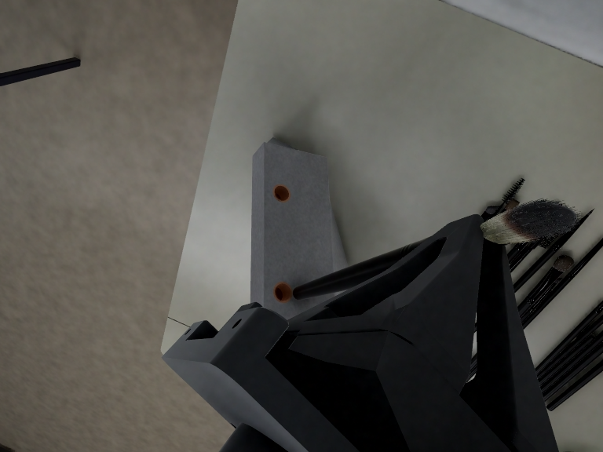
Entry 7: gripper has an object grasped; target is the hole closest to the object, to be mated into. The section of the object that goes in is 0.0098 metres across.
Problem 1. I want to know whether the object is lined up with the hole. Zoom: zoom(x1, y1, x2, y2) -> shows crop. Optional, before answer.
zoom(230, 250, 330, 350)
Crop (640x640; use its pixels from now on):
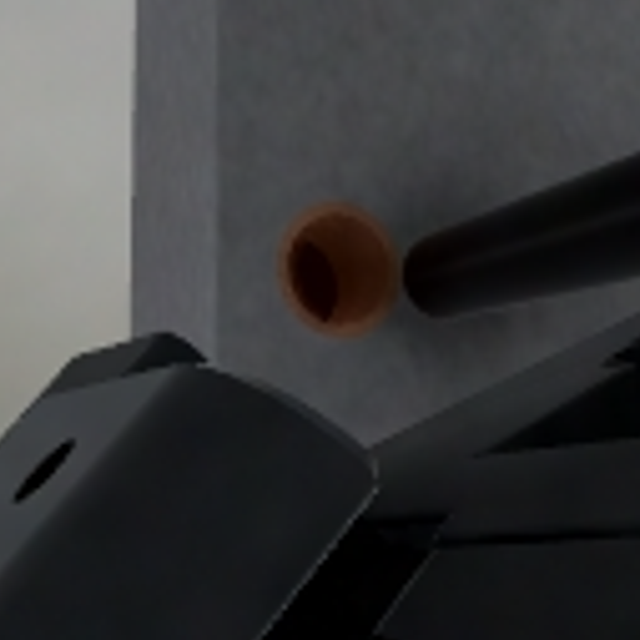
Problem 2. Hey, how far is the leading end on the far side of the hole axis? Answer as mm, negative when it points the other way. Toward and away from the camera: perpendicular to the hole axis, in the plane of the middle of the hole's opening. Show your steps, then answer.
Leading end at (436, 277), hole at (339, 269)
Gap along the axis ≈ 1.5 mm
Pushed straight in, it lands at (430, 280)
Its miss has a component of 82.1 px to the far side
Scale that way ≈ 8.37 px/mm
Offset = 82.1 / 8.37 = 9.8 mm
Final answer: +9.8
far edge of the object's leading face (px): (472, 264)
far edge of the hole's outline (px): (386, 252)
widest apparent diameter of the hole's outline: 113 px
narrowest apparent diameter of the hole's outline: 99 px
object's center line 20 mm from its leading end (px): (526, 250)
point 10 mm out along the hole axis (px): (381, 253)
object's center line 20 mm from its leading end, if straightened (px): (529, 246)
